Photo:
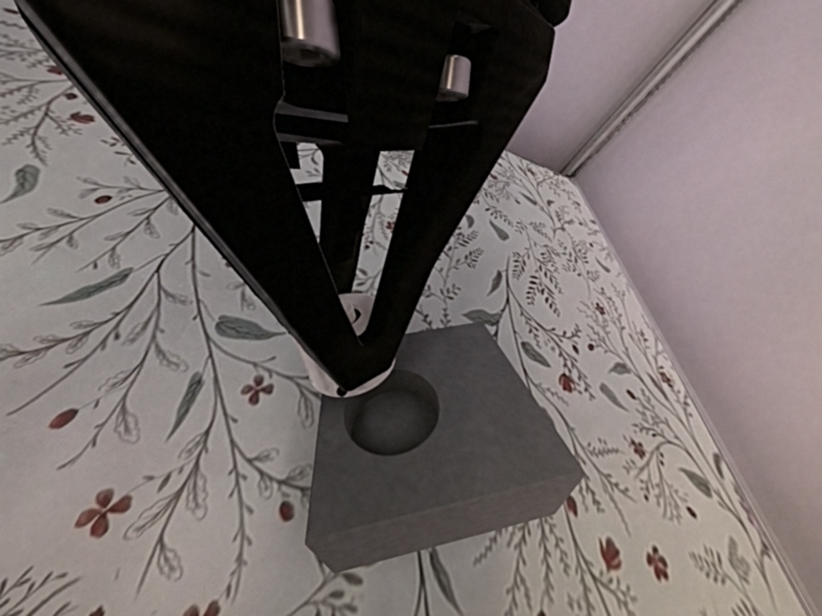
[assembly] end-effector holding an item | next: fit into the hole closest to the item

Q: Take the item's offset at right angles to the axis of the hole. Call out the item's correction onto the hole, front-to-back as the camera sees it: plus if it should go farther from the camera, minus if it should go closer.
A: -16.2 mm
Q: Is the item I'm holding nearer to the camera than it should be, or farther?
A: It's farther than it should be.
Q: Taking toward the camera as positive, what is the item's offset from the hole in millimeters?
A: -16.2 mm
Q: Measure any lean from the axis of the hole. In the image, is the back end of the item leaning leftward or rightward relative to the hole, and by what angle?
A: Leftward, 2°
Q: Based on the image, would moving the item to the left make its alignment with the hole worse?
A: Yes
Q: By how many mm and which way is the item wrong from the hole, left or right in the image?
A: 8.8 mm left
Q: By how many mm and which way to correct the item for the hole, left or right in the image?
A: 8.8 mm right
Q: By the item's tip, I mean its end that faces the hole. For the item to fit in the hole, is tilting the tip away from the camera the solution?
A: Yes
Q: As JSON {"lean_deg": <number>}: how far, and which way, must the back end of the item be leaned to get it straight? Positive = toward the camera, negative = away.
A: {"lean_deg": 2}
